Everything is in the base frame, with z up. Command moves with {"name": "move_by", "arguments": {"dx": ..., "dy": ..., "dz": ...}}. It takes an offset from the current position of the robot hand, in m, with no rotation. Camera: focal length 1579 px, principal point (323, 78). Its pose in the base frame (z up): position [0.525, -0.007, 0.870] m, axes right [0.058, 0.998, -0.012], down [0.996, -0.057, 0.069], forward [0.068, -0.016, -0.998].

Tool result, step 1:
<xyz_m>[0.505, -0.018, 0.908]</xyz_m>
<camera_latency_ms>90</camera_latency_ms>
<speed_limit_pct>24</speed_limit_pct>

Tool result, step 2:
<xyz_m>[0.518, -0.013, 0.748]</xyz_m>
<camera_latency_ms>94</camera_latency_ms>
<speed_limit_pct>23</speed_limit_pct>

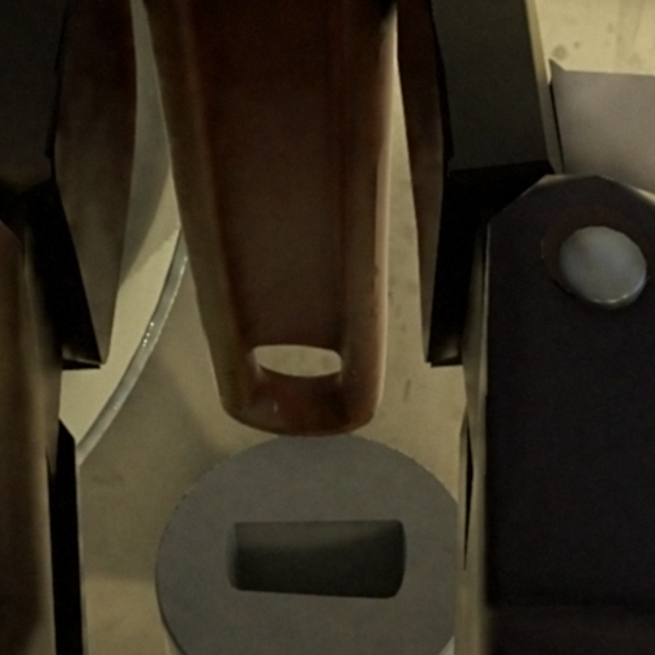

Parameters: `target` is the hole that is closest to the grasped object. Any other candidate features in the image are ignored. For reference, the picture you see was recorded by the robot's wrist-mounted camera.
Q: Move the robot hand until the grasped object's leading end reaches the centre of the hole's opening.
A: {"name": "move_by", "arguments": {"dx": 0.027, "dy": 0.000, "dz": -0.022}}
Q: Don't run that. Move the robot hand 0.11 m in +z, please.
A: {"name": "move_by", "arguments": {"dx": 0.000, "dy": 0.000, "dz": 0.110}}
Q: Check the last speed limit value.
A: 23%
